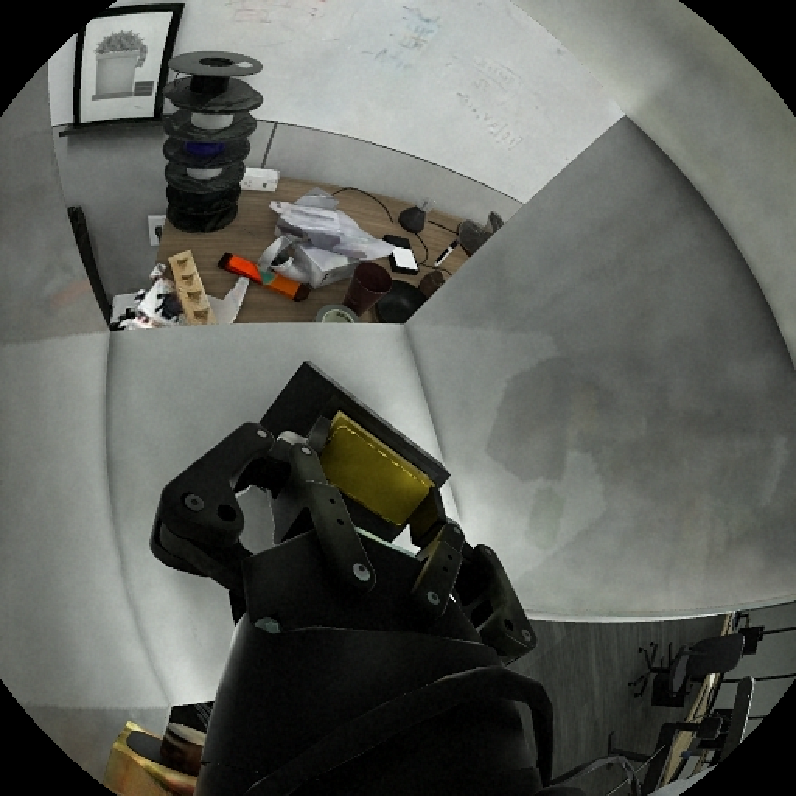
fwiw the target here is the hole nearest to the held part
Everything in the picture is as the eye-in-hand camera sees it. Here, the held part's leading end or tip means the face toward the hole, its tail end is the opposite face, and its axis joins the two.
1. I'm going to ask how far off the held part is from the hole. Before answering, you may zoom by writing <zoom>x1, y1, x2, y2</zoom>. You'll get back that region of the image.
<zoom>240, 340, 440, 540</zoom>
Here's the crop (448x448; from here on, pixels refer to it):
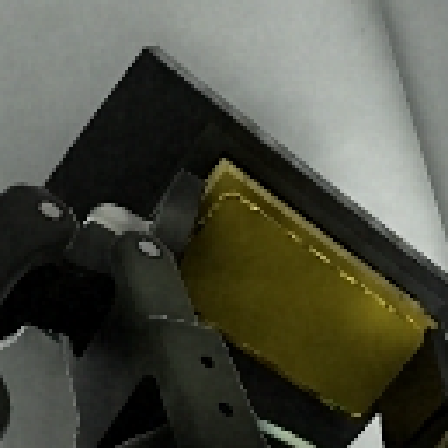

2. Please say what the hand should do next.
Swing the held part's tail end 4° left, pivoting on its leading end. Then guide it straight in.

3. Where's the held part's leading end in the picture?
(285, 281)

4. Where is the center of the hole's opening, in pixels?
(284, 276)

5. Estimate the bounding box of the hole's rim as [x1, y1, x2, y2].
[146, 149, 418, 388]

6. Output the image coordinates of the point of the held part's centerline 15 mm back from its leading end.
(292, 300)

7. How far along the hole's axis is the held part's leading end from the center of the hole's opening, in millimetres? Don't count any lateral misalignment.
Unclear at this size: probably 0 to 14 mm. A closer look would help.

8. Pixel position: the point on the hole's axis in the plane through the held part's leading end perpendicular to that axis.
(285, 281)

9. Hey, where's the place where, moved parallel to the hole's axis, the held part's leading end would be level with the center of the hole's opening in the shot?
(284, 277)

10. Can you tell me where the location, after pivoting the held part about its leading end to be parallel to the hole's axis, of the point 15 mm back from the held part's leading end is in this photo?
(289, 302)
